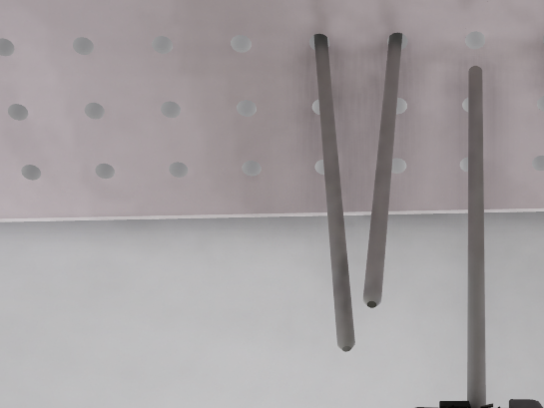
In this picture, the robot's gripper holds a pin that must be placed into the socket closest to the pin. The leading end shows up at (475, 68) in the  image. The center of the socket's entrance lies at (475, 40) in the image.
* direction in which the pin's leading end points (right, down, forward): [0.03, -0.66, 0.76]
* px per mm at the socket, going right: 7.9
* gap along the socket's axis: 6.9 mm
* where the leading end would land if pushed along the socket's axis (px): (471, 40)
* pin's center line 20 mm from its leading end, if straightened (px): (488, 165)

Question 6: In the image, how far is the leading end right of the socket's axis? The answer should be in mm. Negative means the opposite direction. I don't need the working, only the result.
-0.4

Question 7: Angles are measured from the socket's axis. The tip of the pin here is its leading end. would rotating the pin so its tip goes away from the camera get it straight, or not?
yes

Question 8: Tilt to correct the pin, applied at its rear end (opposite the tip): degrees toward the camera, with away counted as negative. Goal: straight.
9°

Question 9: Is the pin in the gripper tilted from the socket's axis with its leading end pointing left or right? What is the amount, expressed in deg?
5° right

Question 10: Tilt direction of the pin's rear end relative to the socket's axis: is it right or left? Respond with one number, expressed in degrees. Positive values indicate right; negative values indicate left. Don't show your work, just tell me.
-5
